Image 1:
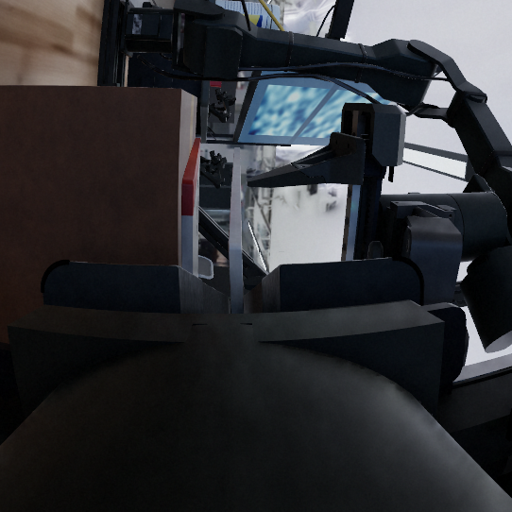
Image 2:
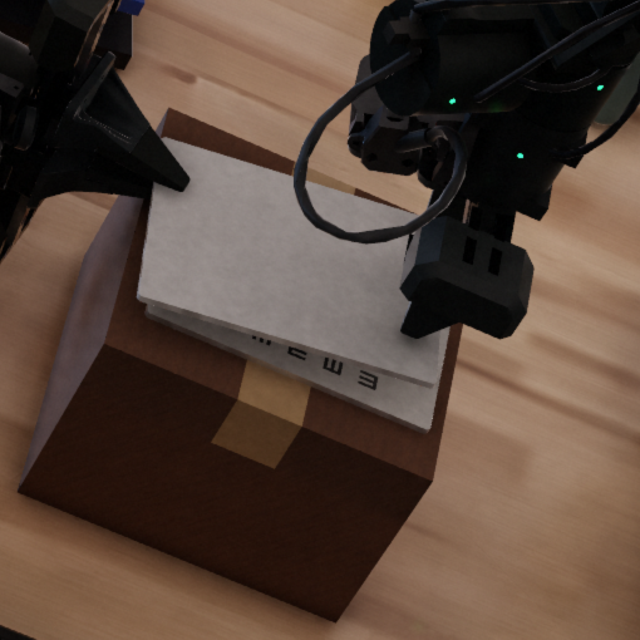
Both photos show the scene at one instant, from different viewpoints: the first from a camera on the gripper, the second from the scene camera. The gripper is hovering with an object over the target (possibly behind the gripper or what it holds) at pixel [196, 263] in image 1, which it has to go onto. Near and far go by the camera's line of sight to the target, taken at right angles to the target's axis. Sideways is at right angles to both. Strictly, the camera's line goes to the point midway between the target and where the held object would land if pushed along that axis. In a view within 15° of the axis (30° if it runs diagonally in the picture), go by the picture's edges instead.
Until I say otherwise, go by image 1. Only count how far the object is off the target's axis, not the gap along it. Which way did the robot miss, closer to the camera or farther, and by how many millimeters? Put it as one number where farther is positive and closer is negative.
-9.8 mm
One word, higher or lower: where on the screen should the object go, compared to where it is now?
higher
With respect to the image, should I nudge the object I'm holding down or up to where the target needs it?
up
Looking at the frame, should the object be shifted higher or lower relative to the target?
Higher
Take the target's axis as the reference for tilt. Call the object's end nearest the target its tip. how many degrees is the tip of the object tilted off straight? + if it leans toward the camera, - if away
-6°
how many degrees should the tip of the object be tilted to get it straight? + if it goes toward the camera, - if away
+6°
